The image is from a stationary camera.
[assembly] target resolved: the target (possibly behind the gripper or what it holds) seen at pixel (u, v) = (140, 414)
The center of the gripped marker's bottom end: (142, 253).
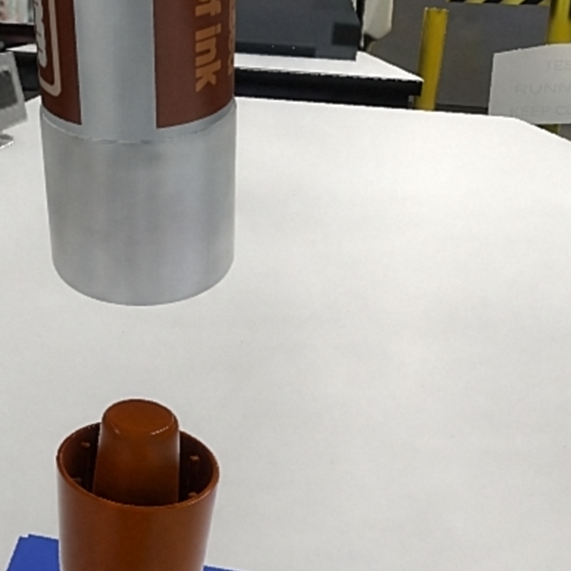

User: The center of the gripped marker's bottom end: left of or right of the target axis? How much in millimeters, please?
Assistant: Left, 1.0 mm
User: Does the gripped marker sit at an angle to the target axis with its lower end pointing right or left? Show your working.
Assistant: Lower end at (142, 253)
20 mm back along its center line: (135, 61)
If it were straight, that would be at (156, 50)
The difference has a component of 19.0 px left
At about 10.9 px/mm, that's 19.0 / 10.9 = 1.7 mm
Its rear end leans asin(1.7 / 20) = 5° that way, so its lower end points right
=> Right
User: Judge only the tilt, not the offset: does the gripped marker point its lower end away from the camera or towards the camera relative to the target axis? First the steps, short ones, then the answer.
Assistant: If it were straight, the gripped marker would be seen about 72° from end-on
It's seen about 58° from end-on
Its rear end leans 72 - 58 = 14° towards the camera, so its lower end points away from the camera
=> Away
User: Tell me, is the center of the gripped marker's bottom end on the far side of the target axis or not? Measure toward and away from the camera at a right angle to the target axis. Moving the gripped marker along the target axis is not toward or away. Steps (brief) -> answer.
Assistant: Lower end at (142, 253), target at (140, 414)
Gap along the axis ≈ 21.9 mm
Pushed straight on, it lands at (128, 459)
Its miss has a component of 45.4 px towards the camera
Scale that way ≈ 4.8 px/mm
Offset = 45.4 / 4.8 = 9.5 mm
=> No
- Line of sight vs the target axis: 62°
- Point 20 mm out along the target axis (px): (152, 244)
